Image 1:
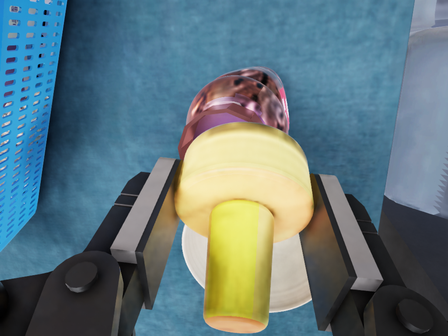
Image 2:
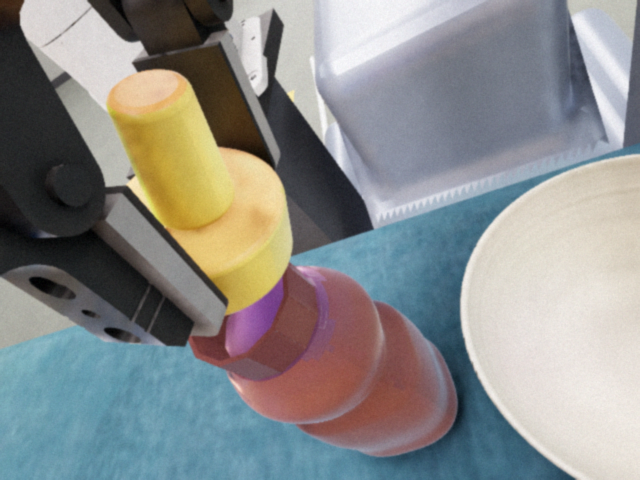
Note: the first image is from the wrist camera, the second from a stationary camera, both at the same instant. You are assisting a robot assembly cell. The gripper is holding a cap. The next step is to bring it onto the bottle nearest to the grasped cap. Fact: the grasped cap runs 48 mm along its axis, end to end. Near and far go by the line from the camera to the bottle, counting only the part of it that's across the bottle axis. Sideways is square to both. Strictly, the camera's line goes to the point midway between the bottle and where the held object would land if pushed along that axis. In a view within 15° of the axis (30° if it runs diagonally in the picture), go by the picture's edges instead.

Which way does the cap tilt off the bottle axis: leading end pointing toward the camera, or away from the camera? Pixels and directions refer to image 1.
Toward
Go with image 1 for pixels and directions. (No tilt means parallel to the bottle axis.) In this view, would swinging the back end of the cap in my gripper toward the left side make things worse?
No
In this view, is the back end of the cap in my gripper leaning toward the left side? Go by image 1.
No
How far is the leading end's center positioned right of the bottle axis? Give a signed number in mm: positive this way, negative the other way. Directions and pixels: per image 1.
+9.3
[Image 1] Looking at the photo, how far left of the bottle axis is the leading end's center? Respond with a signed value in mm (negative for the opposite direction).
-9.3
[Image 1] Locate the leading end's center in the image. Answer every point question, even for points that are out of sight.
[244, 167]
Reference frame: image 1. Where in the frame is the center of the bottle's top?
[221, 155]
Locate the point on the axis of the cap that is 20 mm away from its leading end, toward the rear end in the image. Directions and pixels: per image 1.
[241, 218]
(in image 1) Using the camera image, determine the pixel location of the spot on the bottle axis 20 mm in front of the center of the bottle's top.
[209, 175]
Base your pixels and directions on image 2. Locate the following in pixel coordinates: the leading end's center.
[216, 251]
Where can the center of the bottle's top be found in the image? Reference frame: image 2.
[234, 300]
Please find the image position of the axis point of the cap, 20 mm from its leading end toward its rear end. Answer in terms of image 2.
[194, 200]
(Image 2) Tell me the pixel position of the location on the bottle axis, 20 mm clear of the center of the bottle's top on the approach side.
[179, 268]
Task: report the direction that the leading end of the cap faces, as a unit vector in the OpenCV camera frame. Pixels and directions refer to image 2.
[0.05, 0.60, 0.80]
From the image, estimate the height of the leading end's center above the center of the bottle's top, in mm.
10.2
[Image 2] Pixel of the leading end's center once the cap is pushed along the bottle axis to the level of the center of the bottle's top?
[240, 268]
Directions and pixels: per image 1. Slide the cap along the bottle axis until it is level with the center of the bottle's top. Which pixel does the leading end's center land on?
[247, 157]
